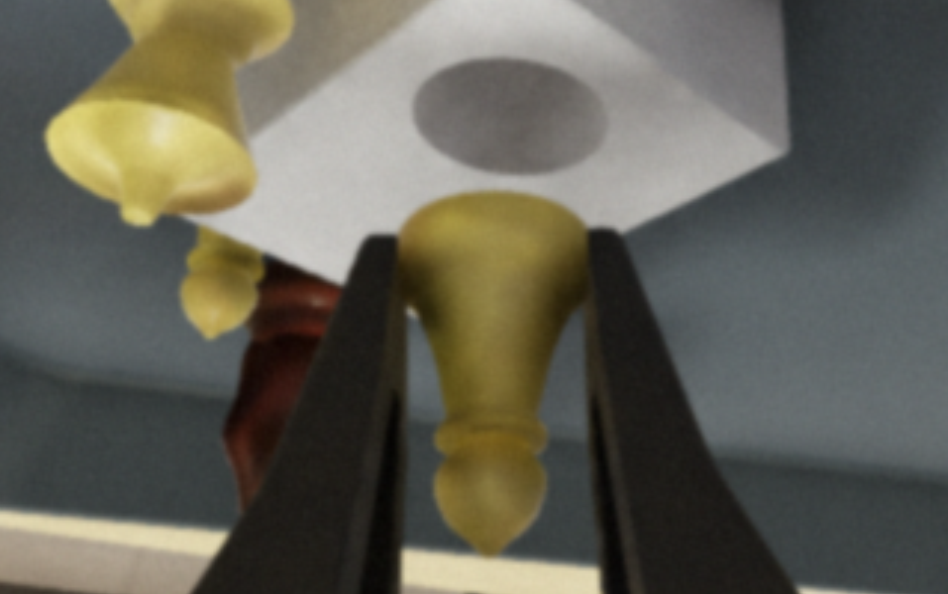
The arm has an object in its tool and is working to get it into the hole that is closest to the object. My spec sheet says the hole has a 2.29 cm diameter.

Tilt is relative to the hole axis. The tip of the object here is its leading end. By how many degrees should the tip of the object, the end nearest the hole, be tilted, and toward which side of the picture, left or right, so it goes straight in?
4° to the right
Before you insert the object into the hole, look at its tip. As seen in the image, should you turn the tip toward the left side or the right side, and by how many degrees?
The right side, 4 degrees
